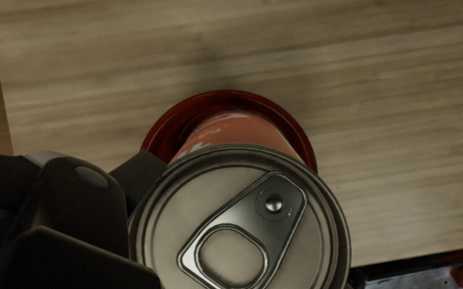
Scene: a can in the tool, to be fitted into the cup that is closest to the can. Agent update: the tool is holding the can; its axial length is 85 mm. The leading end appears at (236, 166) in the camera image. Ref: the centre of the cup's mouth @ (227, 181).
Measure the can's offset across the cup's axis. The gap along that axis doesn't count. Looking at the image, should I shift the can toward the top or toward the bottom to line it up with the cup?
Shift it toward the bottom of the image.
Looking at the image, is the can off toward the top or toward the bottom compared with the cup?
It's off toward the top of the image.
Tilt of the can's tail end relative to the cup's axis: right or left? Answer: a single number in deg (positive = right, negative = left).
-2
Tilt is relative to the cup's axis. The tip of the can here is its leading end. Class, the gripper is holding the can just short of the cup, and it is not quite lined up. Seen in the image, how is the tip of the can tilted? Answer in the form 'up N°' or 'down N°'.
up 3°
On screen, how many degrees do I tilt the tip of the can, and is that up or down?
3°, down
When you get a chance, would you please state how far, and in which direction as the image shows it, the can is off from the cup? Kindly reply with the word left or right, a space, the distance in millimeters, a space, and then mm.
right 4 mm
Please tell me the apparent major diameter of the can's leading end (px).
113 px
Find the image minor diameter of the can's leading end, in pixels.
110 px
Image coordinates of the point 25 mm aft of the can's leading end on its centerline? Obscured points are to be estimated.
(236, 181)
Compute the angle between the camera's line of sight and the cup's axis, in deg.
14°
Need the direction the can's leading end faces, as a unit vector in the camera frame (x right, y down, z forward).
[0.00, -0.09, 1.00]
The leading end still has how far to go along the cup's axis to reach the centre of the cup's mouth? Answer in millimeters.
Hard to tell from nearly end-on: probably 3 to 22 mm. A look from the side would help.
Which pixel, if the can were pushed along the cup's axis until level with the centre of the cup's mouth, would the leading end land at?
(235, 162)
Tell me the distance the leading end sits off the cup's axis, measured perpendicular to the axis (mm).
11 mm
